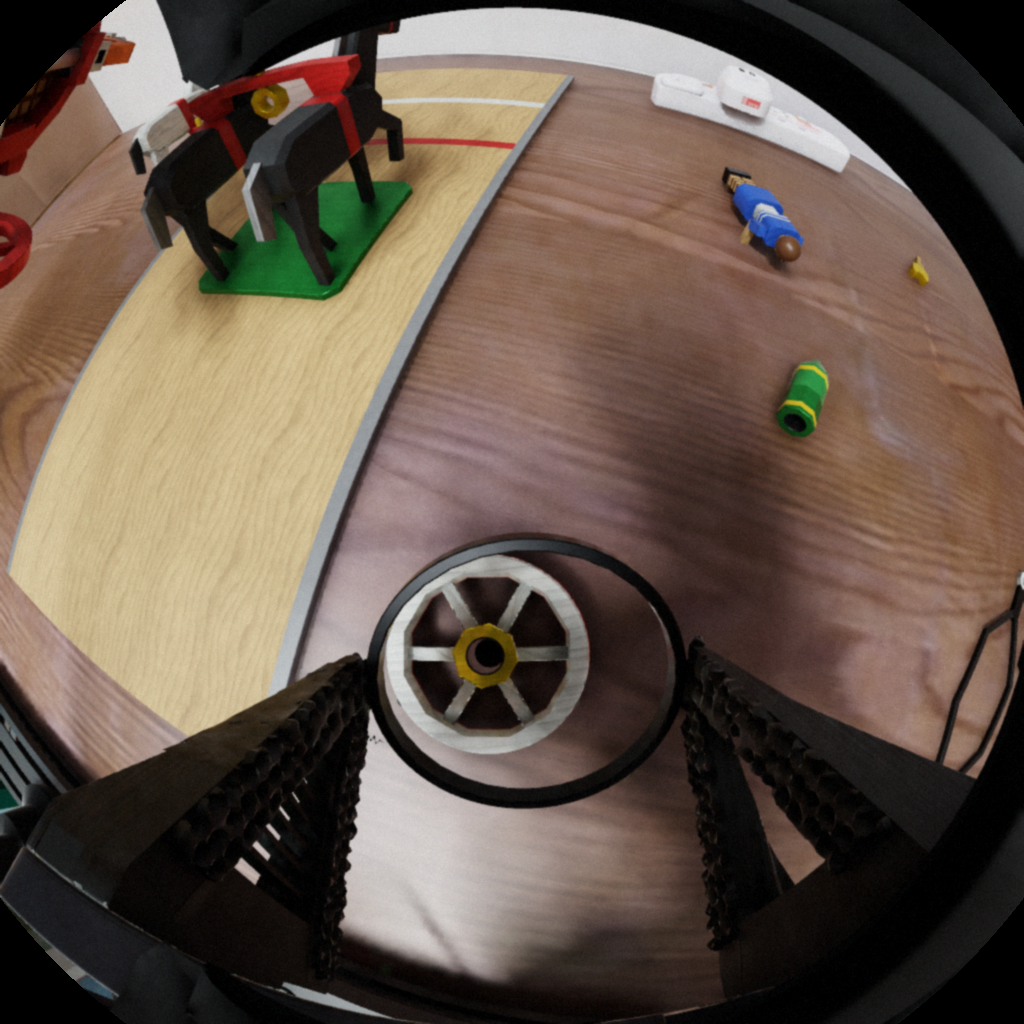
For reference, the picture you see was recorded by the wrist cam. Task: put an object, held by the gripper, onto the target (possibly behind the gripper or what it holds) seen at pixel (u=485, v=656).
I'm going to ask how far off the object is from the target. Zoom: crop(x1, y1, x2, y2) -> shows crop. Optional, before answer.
crop(310, 450, 770, 910)
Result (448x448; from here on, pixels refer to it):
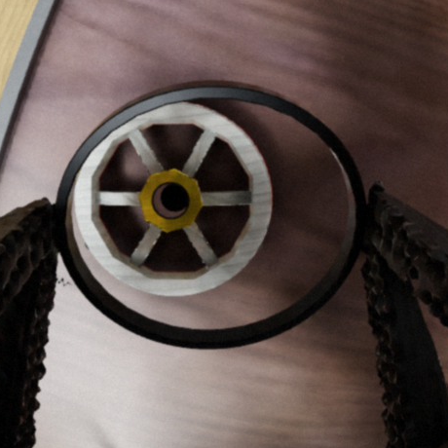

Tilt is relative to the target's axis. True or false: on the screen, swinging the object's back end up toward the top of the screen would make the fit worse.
False

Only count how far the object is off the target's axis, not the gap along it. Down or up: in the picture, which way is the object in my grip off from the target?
down

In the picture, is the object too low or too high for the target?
It's too low in the picture.

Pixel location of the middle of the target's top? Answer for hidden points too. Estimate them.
(170, 201)

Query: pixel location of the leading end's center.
(211, 229)

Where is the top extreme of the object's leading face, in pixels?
(213, 79)

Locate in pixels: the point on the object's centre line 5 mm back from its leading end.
(212, 240)

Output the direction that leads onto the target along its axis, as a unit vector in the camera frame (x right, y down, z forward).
[0.01, 0.27, 0.96]

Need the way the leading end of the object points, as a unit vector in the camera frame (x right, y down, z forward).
[0.00, -0.15, 0.99]

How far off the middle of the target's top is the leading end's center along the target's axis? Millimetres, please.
Unclear from nearly end-on: roughly 29 to 44 mm. A side view would help.

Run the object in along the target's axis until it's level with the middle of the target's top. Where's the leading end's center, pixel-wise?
(208, 217)
